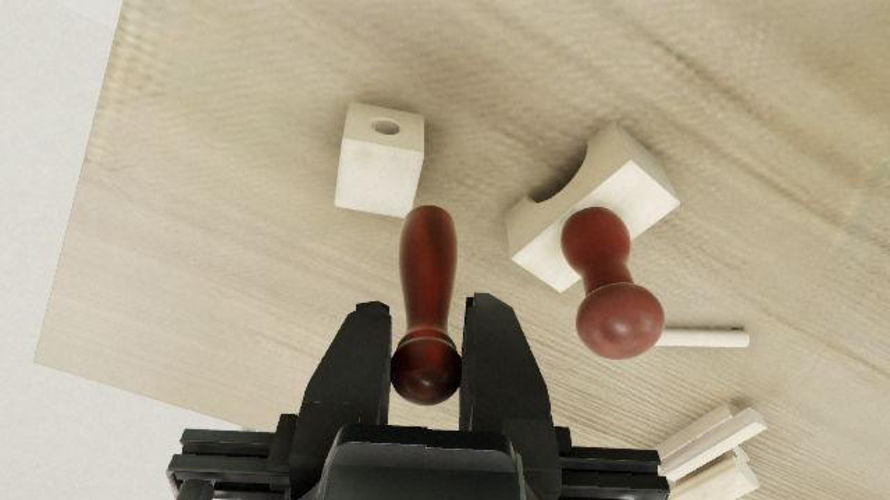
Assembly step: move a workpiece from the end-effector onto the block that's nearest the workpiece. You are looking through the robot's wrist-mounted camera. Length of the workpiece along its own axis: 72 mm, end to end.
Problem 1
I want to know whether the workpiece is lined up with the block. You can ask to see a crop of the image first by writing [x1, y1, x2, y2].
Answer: [300, 70, 600, 370]
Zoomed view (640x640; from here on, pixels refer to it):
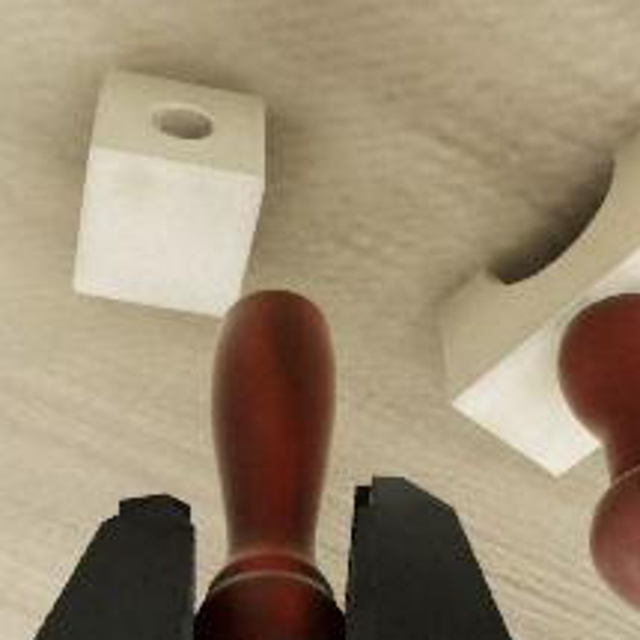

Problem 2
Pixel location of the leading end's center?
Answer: (274, 334)

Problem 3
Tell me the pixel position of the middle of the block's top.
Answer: (165, 240)

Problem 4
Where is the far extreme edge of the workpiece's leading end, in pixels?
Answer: (269, 379)

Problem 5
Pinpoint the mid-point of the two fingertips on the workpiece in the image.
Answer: (272, 564)

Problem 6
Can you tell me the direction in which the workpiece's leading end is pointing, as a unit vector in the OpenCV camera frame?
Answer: [-0.01, -0.61, 0.79]

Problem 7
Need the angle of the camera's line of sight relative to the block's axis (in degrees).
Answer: 34 degrees

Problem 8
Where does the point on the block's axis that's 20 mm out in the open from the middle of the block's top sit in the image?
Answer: (154, 312)

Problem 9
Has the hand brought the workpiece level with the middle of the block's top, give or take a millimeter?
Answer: no

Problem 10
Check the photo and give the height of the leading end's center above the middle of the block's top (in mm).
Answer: 19.8 mm

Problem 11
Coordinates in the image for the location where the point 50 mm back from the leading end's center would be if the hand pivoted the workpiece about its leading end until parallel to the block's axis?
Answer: (267, 573)

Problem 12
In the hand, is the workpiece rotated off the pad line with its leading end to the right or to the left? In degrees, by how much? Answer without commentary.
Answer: left, 1 degree

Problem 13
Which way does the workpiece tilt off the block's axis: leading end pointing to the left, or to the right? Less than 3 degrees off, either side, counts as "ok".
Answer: ok

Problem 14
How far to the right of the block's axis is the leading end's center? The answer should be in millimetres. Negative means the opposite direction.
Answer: 18.9

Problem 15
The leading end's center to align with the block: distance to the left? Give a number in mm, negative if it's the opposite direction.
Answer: 18.9

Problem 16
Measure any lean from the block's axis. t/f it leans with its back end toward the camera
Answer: true

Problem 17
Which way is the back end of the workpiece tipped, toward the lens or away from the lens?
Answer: Toward the lens

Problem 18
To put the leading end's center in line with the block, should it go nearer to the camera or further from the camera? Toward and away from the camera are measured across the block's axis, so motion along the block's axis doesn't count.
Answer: nearer
